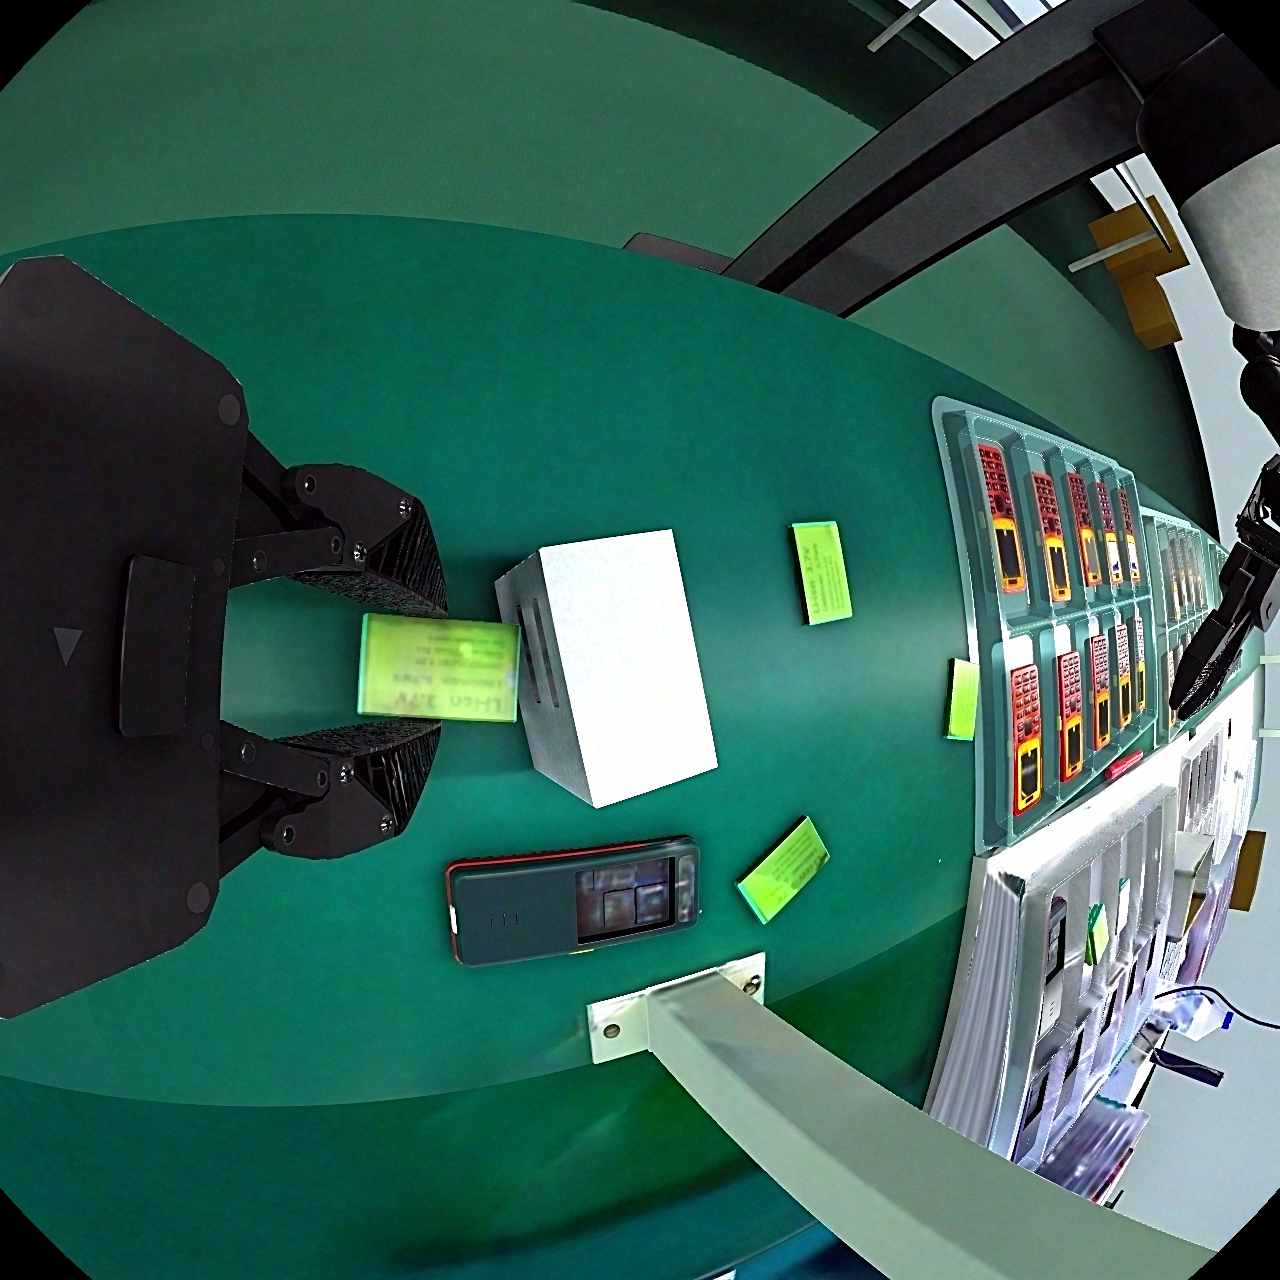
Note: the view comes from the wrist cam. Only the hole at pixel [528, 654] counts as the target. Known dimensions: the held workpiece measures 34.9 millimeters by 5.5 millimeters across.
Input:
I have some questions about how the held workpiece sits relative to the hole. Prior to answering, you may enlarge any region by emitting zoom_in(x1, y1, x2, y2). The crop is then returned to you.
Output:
zoom_in(240, 560, 590, 910)
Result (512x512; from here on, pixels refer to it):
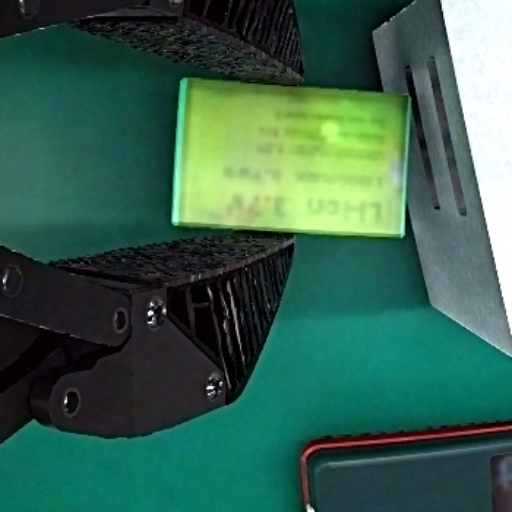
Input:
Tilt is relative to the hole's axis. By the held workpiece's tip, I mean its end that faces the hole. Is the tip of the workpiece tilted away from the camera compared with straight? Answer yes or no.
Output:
no
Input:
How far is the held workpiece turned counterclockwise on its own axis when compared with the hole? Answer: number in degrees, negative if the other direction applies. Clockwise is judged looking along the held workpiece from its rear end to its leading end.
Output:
2
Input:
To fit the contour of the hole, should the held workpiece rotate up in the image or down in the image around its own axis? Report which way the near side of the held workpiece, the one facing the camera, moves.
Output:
Down
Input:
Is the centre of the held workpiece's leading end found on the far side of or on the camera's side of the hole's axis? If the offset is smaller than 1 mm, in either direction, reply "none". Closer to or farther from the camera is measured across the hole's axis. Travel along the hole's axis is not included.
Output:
Camera's side
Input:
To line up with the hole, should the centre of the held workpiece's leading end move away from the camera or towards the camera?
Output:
Away
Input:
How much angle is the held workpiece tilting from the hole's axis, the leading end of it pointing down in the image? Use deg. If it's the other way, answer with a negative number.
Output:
16
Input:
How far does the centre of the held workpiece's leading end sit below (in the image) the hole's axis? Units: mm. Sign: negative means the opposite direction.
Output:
6.0
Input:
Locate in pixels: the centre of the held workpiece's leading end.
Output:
(406, 166)
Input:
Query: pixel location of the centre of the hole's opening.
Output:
(421, 138)
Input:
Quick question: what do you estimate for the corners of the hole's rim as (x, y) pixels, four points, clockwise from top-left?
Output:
(403, 67), (410, 64), (440, 210), (433, 208)
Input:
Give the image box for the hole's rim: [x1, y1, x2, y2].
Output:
[403, 64, 440, 210]
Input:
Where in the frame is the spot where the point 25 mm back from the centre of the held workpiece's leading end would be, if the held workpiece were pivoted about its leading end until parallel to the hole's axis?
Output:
(306, 189)
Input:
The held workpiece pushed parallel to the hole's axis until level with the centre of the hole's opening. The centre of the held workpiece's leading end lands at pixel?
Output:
(433, 160)
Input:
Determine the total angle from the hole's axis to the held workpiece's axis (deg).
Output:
17
